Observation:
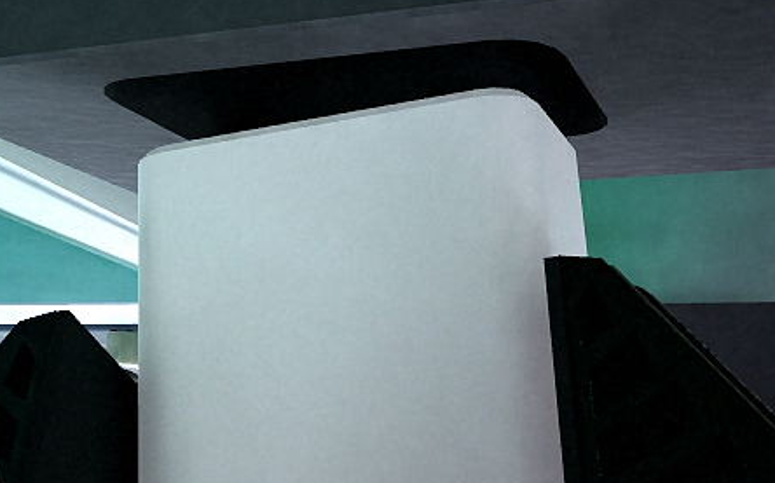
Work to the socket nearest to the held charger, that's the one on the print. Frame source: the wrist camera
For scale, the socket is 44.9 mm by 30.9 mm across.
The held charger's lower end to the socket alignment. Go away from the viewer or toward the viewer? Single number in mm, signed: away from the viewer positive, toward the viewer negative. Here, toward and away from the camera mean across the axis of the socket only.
0.0
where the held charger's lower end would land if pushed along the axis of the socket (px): [362, 109]
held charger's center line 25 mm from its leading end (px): [376, 408]
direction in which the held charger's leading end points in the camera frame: [-0.06, -0.95, 0.30]
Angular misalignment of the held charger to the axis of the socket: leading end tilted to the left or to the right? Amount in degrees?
left, 5 degrees
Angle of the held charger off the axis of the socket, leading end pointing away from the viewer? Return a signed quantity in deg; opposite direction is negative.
2
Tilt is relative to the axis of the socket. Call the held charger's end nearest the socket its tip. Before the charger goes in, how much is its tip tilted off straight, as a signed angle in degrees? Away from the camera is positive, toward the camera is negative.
+2°
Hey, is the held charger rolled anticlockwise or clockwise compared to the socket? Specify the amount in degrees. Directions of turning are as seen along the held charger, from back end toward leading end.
0 degrees
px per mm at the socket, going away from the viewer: 2.9
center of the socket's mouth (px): [361, 109]
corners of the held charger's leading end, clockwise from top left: [119, 147], [524, 74], [583, 150], [239, 204]
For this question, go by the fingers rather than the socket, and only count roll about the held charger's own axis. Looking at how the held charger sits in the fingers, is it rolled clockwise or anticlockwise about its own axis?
anticlockwise
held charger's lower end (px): [360, 149]
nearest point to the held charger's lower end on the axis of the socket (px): [360, 149]
